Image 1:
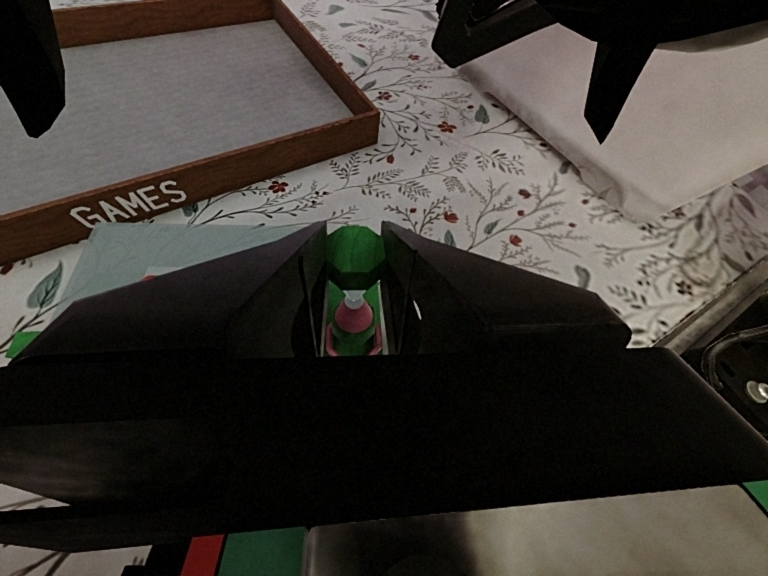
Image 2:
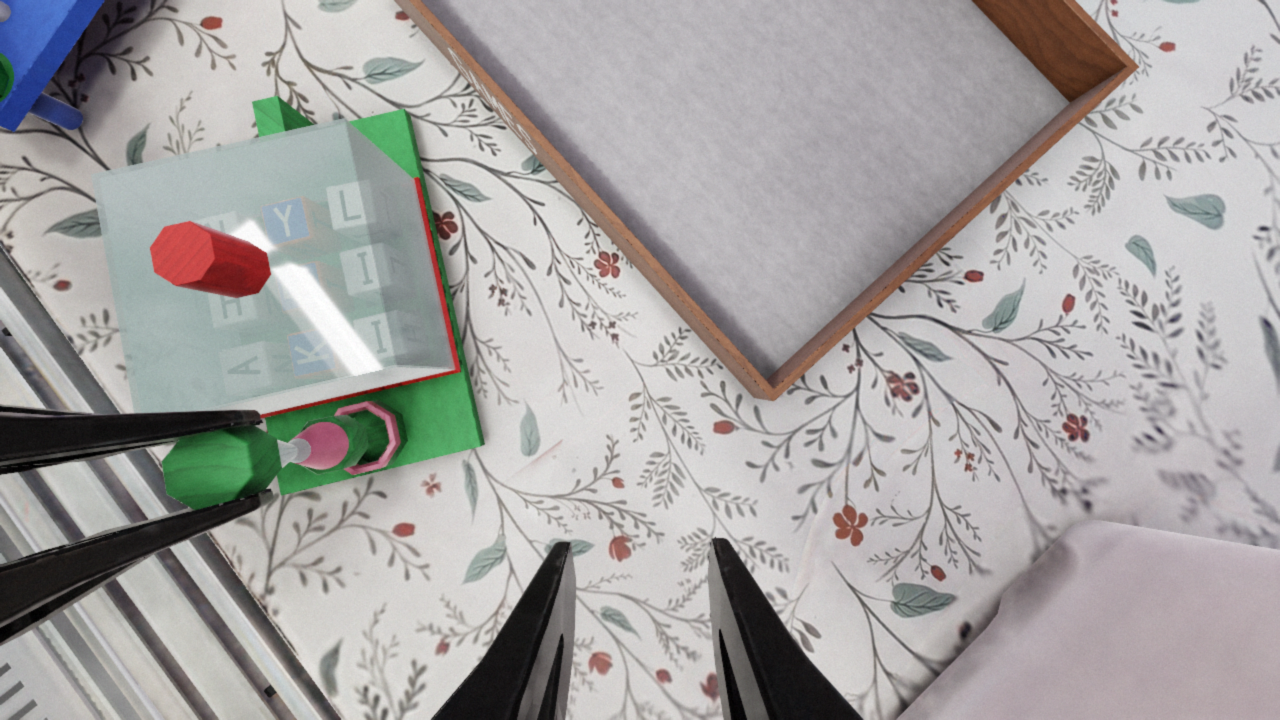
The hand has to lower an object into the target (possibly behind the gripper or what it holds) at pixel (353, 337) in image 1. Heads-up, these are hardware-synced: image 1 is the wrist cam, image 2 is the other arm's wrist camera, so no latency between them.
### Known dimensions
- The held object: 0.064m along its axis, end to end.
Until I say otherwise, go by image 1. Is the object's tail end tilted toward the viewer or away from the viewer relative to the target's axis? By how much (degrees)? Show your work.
Leading end at (353, 326)
50 mm back along its center line: (354, 270)
If it were straight, that would be at (356, 286)
The difference has a component of 16.7 px away from the viewer
At about 2.34 px/mm, that's 16.7 / 2.34 = 7.1 mm
Its tail end leans asin(7.1 / 50) = 8° that way, so its leading end points toward the viewer
So: Away, 8 degrees

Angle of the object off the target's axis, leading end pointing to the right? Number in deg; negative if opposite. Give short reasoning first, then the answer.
Leading end at (353, 326)
50 mm back along its center line: (354, 270)
If it were straight, that would be at (356, 286)
The difference has a component of 2.7 px to the left
At about 2.63 px/mm, that's 2.7 / 2.63 = 1.0 mm
Its tail end leans asin(1.0 / 50) = 1° that way, so its leading end points to the right
So: 1

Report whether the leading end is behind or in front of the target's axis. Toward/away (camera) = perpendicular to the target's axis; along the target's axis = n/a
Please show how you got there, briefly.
Image 1: leading end at (353, 326), target at (353, 337)
Image 2: leading end at (340, 442), target at (359, 438)
Let g be the gap along the axis, d the offset away from image 1's camera, and s the offset to the right in image 1
s ≈ -0.1 mm
In image 1 it looks 6.0 mm out along the axis: 0.25 g + 0.97 d = 6.0
In image 2 it looks 6.6 mm out along the axis: 0.57 g - 0.82 d + 0.05 s = 6.6
Solving: g = 14.9 mm, d = 2.3 mm
So: Behind
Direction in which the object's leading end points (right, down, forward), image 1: [-0.10, 0.55, 0.83]
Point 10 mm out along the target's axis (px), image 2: (343, 441)
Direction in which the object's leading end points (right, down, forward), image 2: [-0.14, 0.08, 0.99]
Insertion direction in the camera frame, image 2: [-0.01, 0.04, 1.00]
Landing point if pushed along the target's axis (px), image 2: (364, 437)
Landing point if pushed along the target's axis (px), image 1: (353, 333)
